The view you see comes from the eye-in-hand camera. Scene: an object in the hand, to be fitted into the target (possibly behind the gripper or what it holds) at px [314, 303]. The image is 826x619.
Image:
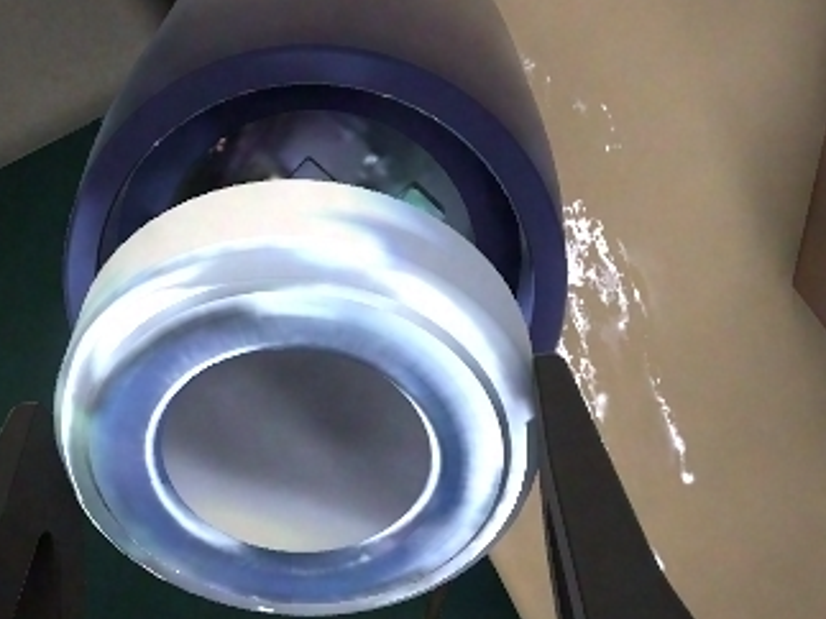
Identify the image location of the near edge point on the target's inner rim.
(339, 83)
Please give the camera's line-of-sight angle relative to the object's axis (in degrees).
38°
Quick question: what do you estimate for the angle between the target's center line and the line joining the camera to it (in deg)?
24°
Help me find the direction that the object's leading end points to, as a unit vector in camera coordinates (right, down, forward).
[0.04, -0.64, 0.77]
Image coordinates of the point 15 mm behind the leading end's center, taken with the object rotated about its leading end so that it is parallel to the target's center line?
(295, 444)
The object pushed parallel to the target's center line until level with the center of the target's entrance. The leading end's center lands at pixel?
(309, 327)
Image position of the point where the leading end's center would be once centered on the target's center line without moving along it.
(307, 359)
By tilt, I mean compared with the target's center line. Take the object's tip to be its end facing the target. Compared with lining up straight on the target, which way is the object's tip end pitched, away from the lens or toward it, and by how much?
Toward the lens, 10°
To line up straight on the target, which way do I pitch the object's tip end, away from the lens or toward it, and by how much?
Away from the lens, 10°
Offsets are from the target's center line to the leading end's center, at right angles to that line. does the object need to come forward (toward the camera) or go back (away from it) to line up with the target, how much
forward, 3.9 mm
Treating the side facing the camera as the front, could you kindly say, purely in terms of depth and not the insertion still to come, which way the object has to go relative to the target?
Toward the front
